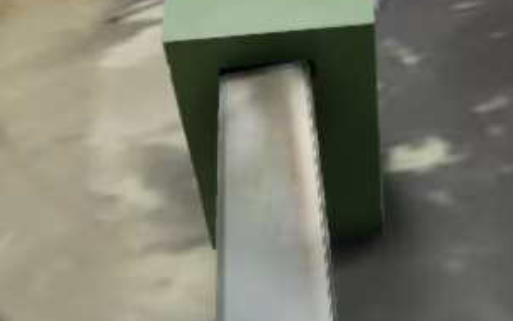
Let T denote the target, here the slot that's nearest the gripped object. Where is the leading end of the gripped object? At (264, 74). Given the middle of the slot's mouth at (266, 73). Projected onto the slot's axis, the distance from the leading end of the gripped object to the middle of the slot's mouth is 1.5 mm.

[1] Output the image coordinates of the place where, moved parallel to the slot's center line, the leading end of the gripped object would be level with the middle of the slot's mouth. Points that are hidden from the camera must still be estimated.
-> (264, 68)

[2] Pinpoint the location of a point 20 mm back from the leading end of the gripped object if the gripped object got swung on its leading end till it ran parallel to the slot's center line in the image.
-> (266, 155)

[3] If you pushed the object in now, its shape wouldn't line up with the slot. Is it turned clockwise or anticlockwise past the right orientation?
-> It's turned anticlockwise past it.

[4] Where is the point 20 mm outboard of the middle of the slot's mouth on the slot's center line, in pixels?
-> (267, 154)

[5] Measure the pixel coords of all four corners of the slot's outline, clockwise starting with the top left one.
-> (213, 68), (315, 59), (317, 79), (217, 88)

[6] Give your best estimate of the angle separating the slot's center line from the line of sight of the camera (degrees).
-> 48

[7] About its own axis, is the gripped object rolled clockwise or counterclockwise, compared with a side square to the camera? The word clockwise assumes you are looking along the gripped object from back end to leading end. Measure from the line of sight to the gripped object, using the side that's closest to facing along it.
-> Counterclockwise

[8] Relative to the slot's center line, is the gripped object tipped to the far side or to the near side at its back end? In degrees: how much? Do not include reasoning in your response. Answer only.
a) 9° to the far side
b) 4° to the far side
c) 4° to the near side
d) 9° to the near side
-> b

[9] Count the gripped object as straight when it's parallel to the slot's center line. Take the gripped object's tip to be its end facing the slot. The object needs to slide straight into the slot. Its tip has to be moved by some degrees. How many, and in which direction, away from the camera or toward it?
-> 4 degrees, away from the camera.

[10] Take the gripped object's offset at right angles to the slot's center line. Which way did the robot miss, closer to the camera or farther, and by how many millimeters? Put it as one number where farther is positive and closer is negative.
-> -1.7 mm

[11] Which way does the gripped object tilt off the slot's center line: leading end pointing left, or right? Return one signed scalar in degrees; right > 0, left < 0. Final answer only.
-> -1

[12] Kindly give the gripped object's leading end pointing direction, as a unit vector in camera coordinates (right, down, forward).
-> [-0.10, -0.69, 0.72]
